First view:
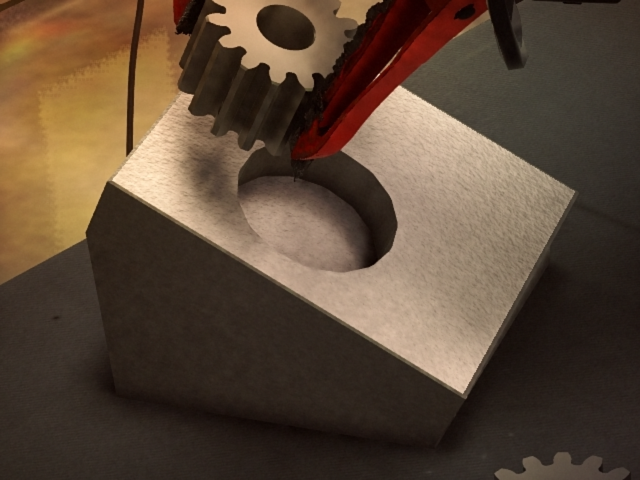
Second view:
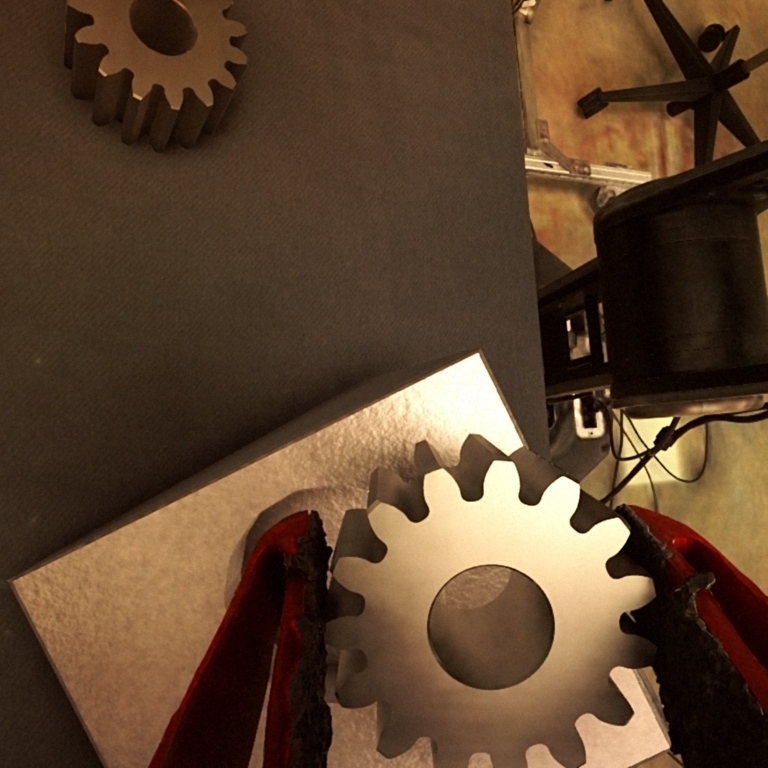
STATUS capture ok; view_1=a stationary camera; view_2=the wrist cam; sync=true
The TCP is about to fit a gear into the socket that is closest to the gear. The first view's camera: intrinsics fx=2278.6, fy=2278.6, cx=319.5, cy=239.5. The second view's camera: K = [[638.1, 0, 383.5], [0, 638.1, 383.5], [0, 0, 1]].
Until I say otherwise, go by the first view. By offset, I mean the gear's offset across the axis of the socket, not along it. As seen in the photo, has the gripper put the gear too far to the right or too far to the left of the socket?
It has put it too far to the left.
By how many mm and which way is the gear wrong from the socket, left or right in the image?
27.7 mm left
